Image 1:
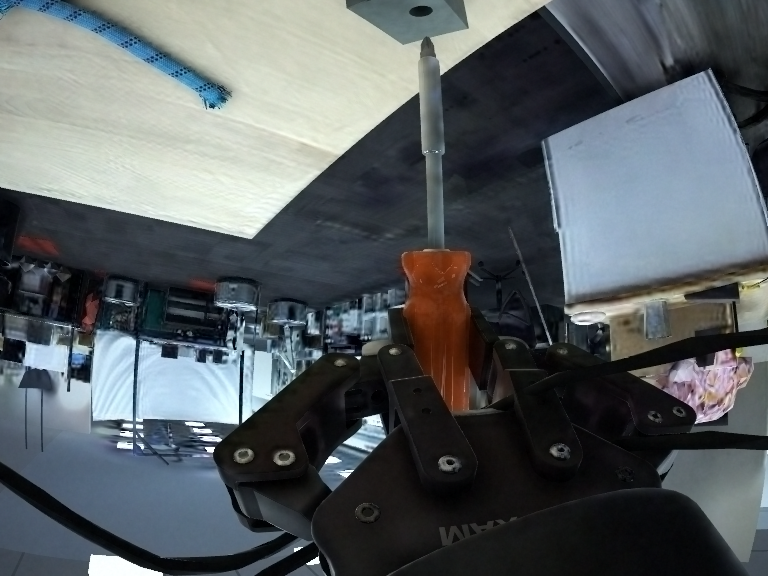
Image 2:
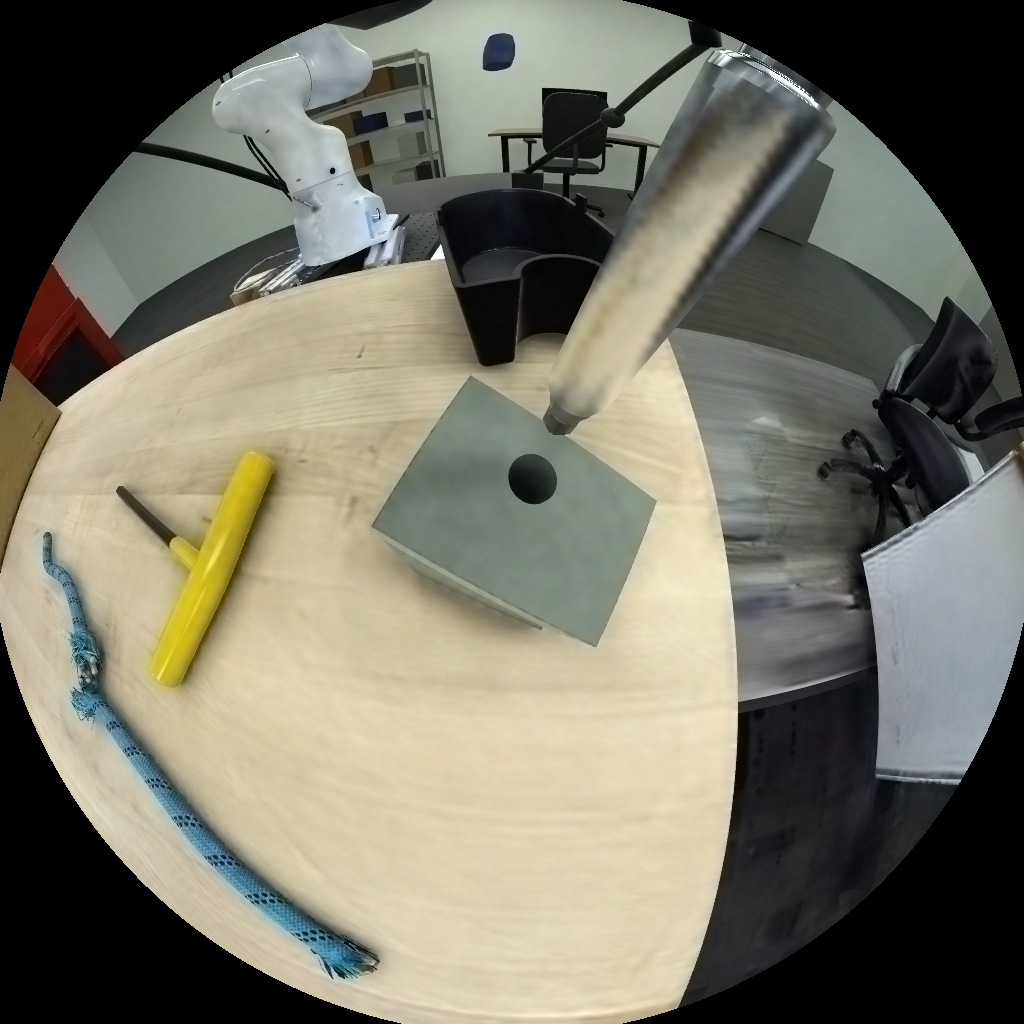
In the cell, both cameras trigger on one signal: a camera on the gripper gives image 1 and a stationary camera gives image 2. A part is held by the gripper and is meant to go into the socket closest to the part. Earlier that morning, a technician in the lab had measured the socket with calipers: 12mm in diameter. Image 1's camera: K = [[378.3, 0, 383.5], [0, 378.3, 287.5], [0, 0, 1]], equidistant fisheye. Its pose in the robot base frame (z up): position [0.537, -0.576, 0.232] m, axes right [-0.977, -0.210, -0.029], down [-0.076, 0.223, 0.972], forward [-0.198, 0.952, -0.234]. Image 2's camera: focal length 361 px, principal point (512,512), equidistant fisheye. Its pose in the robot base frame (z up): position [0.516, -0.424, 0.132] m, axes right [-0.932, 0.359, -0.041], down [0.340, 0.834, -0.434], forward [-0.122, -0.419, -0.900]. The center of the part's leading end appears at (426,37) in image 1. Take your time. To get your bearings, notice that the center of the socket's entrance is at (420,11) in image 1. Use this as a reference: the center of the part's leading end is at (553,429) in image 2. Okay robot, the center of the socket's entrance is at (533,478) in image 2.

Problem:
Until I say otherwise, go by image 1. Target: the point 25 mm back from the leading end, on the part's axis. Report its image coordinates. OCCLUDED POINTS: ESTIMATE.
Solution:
(429,81)
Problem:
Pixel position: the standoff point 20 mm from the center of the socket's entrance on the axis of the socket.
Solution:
(425,44)
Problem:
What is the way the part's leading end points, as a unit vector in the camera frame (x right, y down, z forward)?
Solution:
[-0.02, -1.00, -0.07]
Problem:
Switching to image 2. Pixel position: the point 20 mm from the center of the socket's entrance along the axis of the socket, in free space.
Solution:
(571,453)
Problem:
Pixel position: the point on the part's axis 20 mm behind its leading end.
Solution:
(592,368)
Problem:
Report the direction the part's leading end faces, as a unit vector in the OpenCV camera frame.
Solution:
[-0.17, 0.21, 0.96]
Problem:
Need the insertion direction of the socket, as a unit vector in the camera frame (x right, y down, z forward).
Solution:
[-0.29, 0.14, 0.95]
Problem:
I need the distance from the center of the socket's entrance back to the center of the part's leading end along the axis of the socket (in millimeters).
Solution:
19.0
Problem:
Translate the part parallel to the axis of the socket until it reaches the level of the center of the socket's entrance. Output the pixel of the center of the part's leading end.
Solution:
(521,457)
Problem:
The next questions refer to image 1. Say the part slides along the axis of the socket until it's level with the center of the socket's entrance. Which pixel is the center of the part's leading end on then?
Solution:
(422,6)
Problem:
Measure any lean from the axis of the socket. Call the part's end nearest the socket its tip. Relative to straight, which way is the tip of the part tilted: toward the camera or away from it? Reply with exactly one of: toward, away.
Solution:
away
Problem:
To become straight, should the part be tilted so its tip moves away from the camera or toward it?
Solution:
It should be tilted so its tip moves toward the camera.
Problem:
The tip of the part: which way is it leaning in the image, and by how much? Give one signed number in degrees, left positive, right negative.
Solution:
-3°
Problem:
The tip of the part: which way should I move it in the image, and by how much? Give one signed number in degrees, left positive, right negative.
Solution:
3°
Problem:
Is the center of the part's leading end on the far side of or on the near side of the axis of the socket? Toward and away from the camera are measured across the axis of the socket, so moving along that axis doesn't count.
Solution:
Near side
